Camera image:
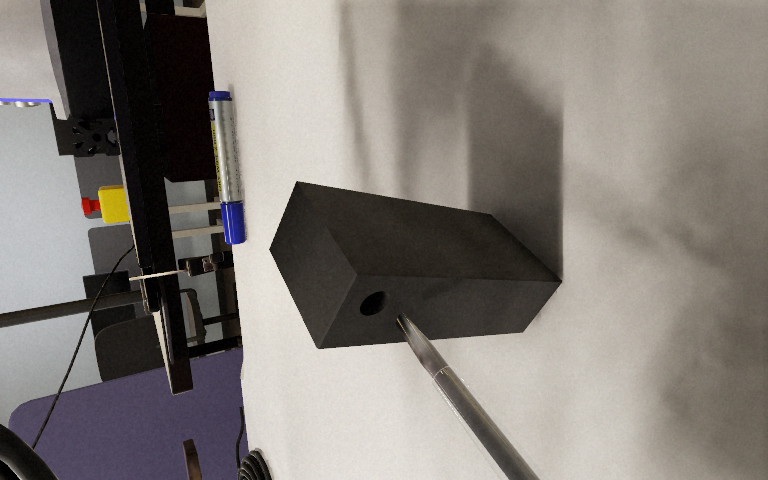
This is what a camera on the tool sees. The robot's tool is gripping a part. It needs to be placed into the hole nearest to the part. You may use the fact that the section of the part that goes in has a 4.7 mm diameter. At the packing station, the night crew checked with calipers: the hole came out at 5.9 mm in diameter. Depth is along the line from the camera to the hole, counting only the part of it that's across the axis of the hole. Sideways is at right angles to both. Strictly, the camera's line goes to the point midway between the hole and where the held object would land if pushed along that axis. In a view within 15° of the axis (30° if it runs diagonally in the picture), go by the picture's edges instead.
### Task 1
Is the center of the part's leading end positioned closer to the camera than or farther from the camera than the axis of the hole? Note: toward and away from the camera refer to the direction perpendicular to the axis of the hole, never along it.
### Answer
Farther

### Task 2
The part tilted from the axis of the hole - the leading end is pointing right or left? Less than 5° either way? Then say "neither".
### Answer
neither

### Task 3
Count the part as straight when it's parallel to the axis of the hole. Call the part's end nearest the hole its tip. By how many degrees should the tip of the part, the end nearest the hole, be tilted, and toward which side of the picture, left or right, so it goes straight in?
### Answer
3.3° to the right
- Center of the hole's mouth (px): [374, 303]
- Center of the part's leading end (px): [398, 317]
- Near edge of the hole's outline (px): [369, 295]
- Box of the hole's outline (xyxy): [359, 291, 389, 315]
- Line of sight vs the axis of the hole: 55.0°
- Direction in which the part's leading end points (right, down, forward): [-0.50, -0.57, 0.65]
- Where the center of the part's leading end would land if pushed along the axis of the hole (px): [393, 309]
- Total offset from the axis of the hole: 5.2 mm
